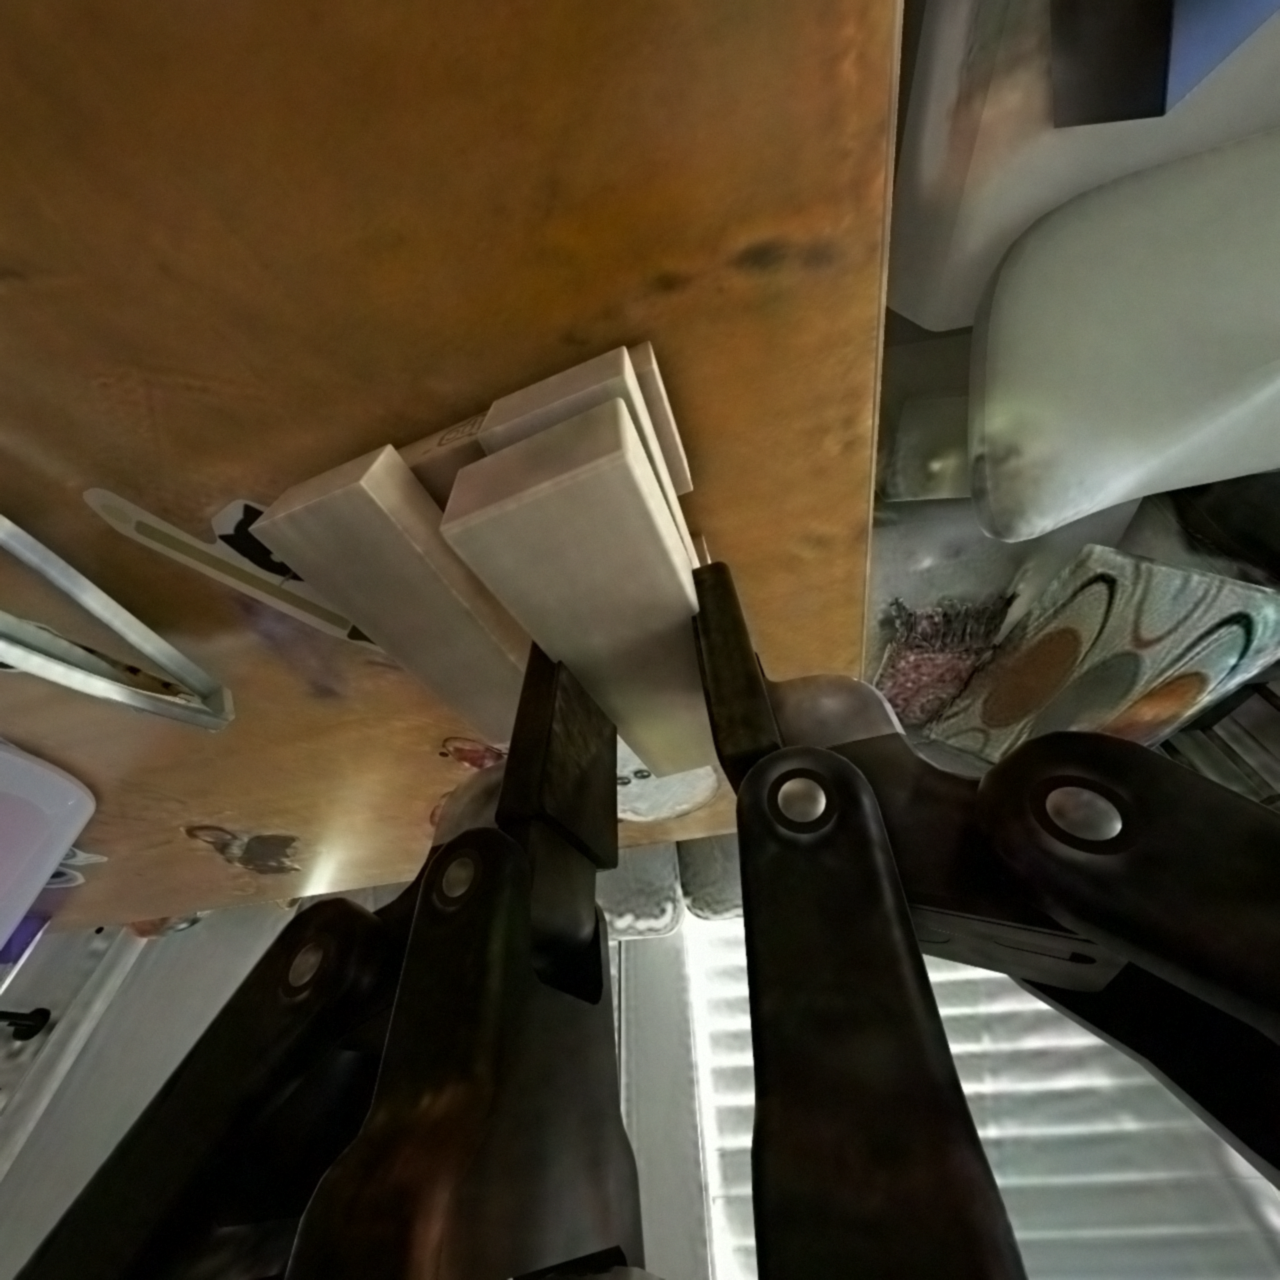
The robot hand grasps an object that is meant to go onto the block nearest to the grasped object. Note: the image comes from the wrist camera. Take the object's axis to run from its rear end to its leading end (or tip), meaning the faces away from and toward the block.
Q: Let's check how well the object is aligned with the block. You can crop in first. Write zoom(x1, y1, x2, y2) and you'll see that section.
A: zoom(400, 130, 1080, 810)
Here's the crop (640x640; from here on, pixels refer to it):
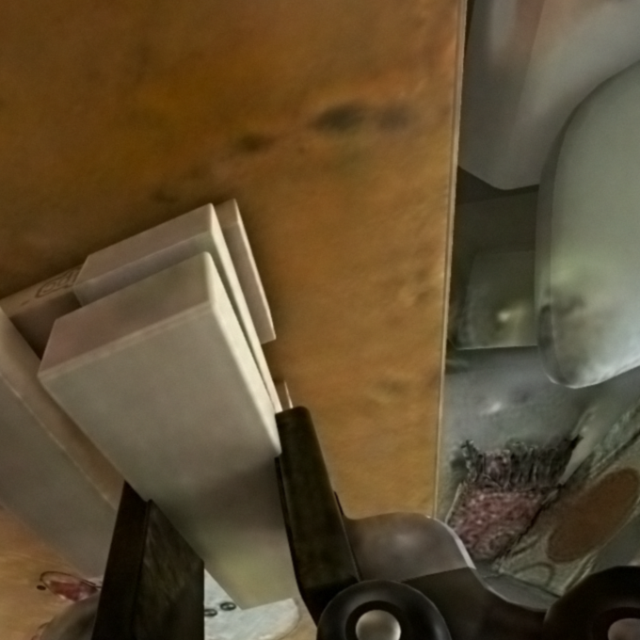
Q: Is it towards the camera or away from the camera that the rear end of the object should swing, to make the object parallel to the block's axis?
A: Towards
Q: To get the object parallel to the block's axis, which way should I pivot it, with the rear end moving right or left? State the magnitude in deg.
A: Left, 3 deg
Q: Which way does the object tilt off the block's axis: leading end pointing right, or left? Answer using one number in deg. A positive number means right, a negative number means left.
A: -3
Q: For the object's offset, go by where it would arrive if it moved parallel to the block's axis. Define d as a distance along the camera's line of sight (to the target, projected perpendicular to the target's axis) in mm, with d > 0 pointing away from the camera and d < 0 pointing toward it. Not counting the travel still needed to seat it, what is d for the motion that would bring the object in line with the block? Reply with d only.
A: 0.6
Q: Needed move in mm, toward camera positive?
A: -0.6 mm
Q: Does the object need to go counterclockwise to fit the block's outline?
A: No
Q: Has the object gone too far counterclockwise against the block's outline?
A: Yes
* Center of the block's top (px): (222, 434)
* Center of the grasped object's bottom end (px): (226, 455)
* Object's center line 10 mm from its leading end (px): (231, 494)
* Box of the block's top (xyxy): [66, 226, 318, 546]
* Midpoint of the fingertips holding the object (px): (230, 470)
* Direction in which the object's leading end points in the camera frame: [-0.08, -0.75, 0.66]
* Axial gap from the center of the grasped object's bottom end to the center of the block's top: 7.2 mm
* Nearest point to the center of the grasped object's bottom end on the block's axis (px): (223, 458)
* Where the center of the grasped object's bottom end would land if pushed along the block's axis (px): (225, 432)
